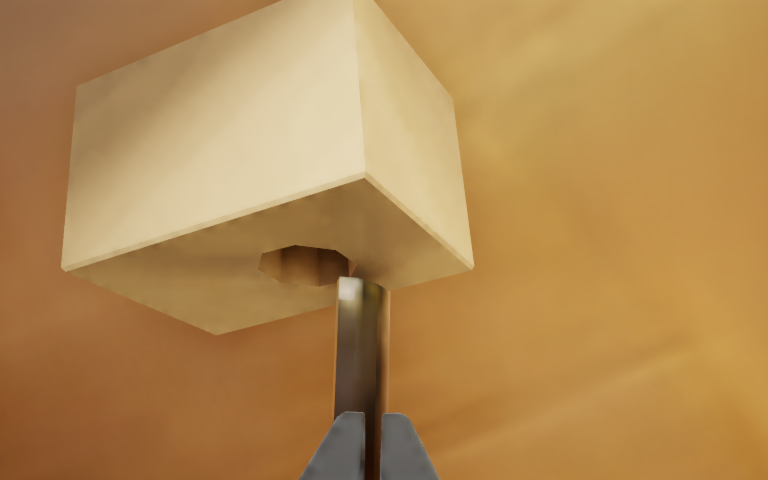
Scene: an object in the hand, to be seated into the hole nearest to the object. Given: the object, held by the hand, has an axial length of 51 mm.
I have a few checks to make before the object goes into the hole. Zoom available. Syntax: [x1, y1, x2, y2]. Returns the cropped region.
[160, 170, 470, 480]
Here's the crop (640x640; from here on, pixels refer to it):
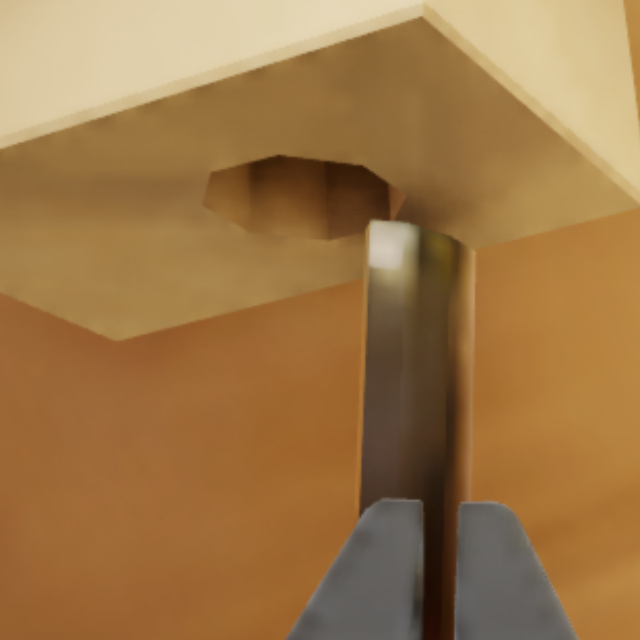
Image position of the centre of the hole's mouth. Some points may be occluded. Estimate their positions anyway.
(304, 200)
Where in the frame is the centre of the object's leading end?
(421, 232)
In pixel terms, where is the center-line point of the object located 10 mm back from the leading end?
(416, 378)
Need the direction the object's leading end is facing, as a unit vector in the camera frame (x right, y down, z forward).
[0.02, -0.95, 0.32]
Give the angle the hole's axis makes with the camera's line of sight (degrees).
67
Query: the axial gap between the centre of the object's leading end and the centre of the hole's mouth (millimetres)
1.9
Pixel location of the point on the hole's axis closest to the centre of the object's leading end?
(305, 226)
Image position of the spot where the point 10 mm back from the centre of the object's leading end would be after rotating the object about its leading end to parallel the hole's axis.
(430, 373)
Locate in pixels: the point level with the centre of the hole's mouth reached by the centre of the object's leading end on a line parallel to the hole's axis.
(419, 206)
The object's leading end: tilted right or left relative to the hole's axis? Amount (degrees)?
5° right
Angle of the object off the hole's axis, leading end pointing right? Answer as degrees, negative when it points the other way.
5
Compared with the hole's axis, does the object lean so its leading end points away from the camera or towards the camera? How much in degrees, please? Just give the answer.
7° towards
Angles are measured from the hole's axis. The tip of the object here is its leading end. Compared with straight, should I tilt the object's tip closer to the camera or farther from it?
Farther from the camera.
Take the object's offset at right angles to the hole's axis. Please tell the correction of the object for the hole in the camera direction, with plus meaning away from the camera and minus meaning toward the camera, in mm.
-2.1 mm
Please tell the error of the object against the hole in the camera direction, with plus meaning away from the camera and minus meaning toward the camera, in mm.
+2.1 mm
